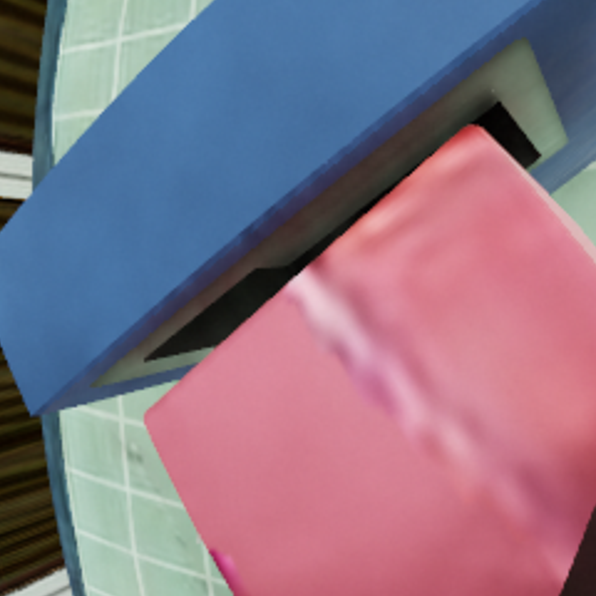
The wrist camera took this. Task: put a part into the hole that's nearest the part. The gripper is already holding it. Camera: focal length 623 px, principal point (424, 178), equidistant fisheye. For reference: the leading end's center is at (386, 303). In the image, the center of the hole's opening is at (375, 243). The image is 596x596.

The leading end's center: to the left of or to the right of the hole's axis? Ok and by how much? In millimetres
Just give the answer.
4 mm left
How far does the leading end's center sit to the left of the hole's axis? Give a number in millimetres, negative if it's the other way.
4
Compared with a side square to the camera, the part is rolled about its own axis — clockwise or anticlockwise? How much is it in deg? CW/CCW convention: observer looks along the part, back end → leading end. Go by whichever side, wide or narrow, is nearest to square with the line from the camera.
20.0° anticlockwise
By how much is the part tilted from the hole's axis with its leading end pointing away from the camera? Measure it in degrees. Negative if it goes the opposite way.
11.0
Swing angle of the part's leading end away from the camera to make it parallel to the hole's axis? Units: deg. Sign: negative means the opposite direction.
-11.0
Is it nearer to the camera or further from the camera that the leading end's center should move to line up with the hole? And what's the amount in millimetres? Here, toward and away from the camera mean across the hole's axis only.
Hard to tell from this view: probably between 5 mm nearer and 6 mm further. I'd look again from closer, or from another side.
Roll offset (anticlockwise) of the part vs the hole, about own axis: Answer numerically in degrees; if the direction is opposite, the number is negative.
0.4
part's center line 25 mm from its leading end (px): (461, 413)
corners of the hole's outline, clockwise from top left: (138, 363), (487, 85), (542, 156), (320, 321)
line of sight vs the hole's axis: 78.1°
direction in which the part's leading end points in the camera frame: [-0.55, -0.72, 0.42]
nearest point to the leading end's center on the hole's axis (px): (407, 292)
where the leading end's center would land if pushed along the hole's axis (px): (353, 252)
